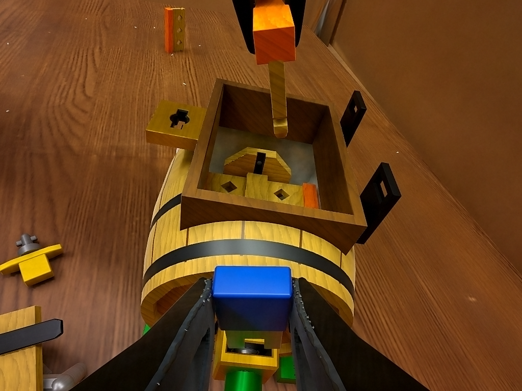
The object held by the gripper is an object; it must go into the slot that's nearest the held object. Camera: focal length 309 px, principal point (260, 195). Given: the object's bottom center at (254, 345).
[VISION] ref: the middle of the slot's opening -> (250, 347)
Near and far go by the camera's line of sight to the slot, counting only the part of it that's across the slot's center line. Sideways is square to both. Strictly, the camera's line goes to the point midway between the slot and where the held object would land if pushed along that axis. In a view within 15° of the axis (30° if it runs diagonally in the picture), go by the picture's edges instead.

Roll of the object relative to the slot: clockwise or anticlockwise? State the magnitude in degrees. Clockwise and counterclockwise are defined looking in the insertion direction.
Anticlockwise, 1°

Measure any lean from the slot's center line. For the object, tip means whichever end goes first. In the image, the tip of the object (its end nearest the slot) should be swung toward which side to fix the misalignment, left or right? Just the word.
left

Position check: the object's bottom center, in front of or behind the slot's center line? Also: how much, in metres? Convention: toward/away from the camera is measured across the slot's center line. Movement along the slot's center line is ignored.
In front, 0.007 m

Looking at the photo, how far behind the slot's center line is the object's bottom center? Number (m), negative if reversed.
-0.007
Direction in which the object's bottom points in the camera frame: [0.00, 0.71, 0.71]
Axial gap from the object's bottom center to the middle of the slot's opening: 0.023 m
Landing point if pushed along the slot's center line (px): (244, 363)
